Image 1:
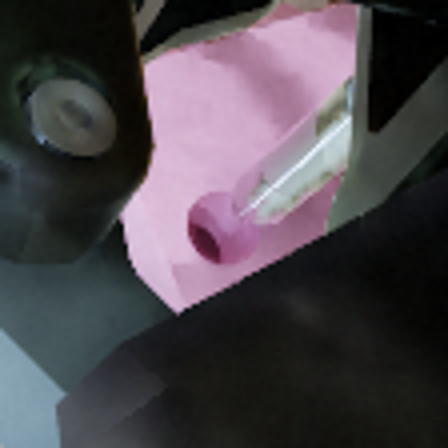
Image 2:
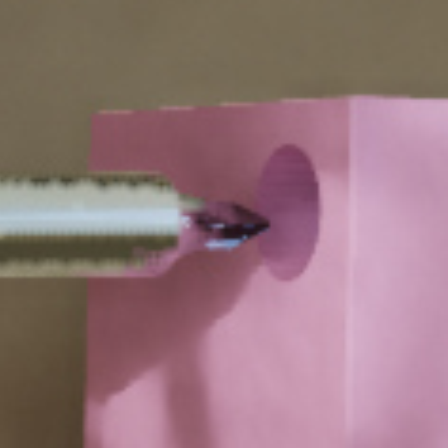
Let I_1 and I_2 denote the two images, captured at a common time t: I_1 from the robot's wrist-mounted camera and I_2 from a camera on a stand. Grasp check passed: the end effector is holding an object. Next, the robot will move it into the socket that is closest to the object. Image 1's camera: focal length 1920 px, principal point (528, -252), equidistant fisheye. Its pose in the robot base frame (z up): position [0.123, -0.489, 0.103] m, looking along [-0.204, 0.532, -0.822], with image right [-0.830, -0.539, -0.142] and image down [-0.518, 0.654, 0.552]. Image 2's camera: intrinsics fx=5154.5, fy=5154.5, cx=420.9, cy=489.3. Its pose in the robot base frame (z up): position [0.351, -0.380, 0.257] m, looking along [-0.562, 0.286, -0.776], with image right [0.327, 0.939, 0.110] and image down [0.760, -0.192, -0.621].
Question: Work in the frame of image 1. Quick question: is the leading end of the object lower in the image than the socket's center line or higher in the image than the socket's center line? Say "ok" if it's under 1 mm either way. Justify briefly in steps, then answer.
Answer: Leading end at (237, 216), socket at (223, 228)
Gap along the axis ≈ 0.5 mm
Pushed straight in, it lands at (235, 217)
Its miss has a component of 12.8 px toward the top of the picture
Scale that way ≈ 5.83 px/mm
Offset = 12.8 / 5.83 = 2.2 mm
So: higher

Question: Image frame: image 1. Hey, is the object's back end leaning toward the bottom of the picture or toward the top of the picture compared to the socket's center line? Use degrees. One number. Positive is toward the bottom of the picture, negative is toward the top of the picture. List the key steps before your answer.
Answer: Leading end at (237, 216)
30 mm back along its center line: (302, 161)
If it were straight, that would be at (306, 165)
The difference has a component of 3.3 px toward the top of the picture
At about 6.29 px/mm, that's 3.3 / 6.29 = 0.5 mm
Its back end leans asin(0.5 / 30) = 1° that way, so its leading end points toward the bottom of the picture
So: -1

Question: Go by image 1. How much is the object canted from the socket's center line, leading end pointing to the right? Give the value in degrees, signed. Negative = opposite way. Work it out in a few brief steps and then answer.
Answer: Leading end at (237, 216)
30 mm back along its center line: (302, 161)
If it were straight, that would be at (306, 165)
The difference has a component of 3.9 px to the left
At about 6.3 px/mm, that's 3.9 / 6.3 = 0.6 mm
Its back end leans asin(0.6 / 30) = 1° that way, so its leading end points to the right
So: 1
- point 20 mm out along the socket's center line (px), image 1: (267, 195)
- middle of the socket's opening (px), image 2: (287, 213)
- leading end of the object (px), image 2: (267, 224)
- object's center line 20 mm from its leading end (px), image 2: (72, 224)
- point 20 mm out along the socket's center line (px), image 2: (91, 207)
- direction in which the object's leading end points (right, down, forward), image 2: [0.86, -0.03, 0.51]
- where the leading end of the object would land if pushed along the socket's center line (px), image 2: (272, 224)
